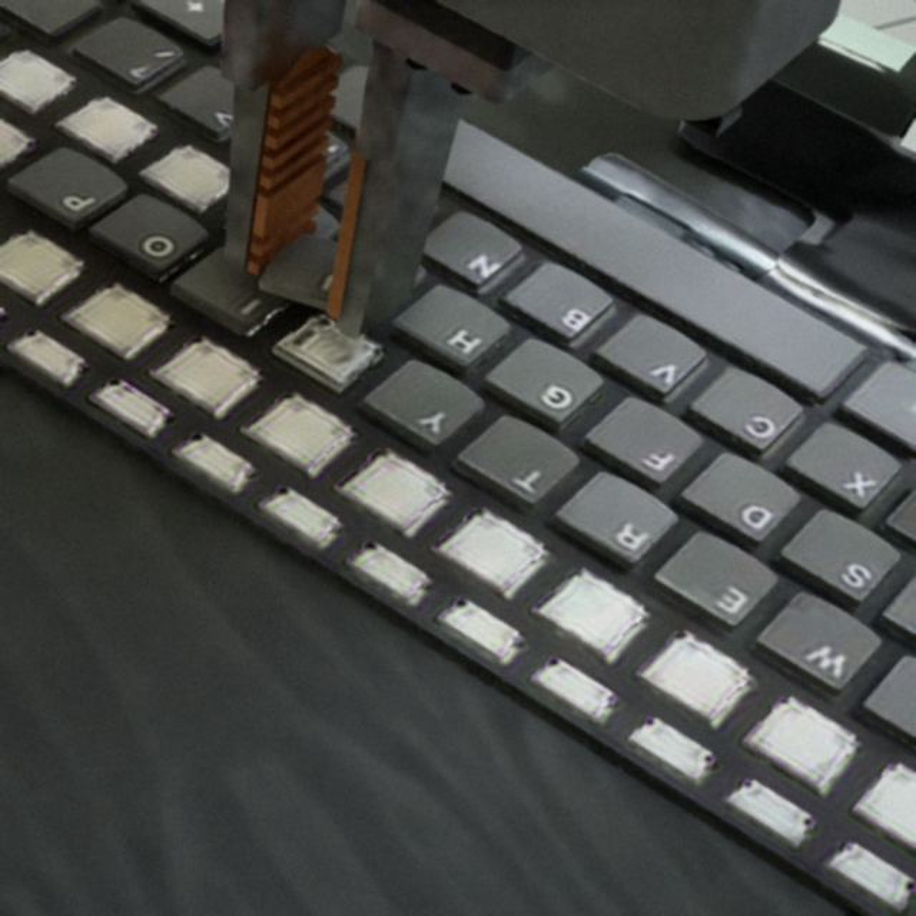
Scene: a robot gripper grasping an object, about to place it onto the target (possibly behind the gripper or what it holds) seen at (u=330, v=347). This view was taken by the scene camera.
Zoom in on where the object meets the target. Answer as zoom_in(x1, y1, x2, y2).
zoom_in(170, 220, 420, 470)
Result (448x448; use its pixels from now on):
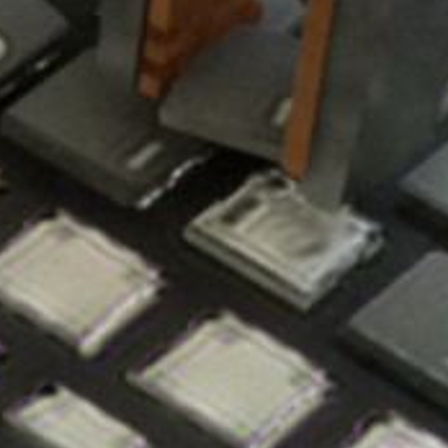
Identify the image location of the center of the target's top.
(288, 229)
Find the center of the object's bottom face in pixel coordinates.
(264, 99)
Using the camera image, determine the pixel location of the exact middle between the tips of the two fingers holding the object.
(266, 100)
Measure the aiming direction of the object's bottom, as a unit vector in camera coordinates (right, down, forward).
[-0.15, 0.72, 0.68]
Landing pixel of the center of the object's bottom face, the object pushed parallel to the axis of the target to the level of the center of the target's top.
(253, 163)
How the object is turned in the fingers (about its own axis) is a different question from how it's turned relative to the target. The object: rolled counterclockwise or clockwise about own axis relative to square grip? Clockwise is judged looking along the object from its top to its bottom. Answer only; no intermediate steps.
Counterclockwise
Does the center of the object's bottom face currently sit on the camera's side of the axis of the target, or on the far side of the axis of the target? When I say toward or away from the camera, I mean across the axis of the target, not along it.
Far side
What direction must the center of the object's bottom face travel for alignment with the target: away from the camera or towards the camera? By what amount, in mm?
Towards, 8 mm
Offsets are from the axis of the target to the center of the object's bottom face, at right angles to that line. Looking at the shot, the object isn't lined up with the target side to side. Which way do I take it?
Right
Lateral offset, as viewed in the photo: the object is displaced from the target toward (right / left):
Left
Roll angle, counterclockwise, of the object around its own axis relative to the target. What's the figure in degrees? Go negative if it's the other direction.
17.8
